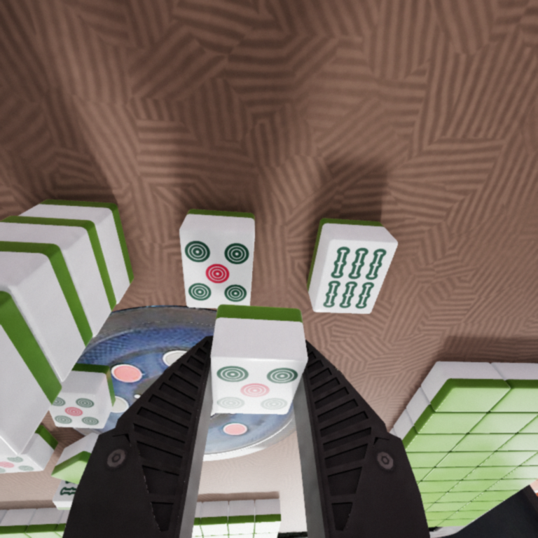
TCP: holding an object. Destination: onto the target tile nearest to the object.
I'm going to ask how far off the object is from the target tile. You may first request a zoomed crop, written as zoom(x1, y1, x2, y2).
zoom(90, 170, 370, 450)
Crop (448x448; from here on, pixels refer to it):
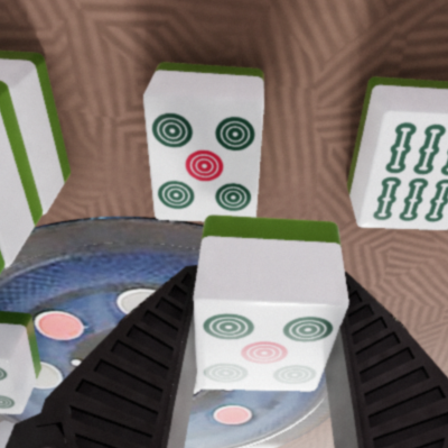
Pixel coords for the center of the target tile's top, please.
[204, 166]
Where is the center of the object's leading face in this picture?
[265, 270]
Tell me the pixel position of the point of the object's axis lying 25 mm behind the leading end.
[264, 352]
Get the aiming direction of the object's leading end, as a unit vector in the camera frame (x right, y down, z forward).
[-0.03, -0.66, 0.76]
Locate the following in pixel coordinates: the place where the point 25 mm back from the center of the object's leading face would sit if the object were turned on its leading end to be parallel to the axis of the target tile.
[266, 346]
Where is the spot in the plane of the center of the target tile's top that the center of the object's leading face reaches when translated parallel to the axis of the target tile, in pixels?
[264, 212]
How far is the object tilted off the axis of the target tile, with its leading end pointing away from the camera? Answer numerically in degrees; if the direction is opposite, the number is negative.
-7
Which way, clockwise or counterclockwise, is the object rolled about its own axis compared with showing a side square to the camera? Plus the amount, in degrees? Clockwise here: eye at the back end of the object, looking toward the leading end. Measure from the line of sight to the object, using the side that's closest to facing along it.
clockwise, 4 degrees
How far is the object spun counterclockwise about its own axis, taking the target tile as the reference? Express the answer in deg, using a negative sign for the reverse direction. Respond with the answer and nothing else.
-1
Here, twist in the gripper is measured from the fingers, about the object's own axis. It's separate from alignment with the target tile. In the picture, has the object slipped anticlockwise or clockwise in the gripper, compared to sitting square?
clockwise
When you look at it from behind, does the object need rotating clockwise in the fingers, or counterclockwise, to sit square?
counterclockwise
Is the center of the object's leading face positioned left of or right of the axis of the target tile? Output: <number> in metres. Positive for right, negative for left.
+0.021
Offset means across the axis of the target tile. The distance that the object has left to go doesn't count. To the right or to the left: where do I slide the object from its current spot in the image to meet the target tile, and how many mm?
To the left, 21 mm
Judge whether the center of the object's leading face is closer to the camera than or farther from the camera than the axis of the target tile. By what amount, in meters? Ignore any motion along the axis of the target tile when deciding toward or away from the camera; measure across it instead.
farther, 0.018 m
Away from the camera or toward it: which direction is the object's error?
Away from the camera.
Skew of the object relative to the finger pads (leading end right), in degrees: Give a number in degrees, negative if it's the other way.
-1
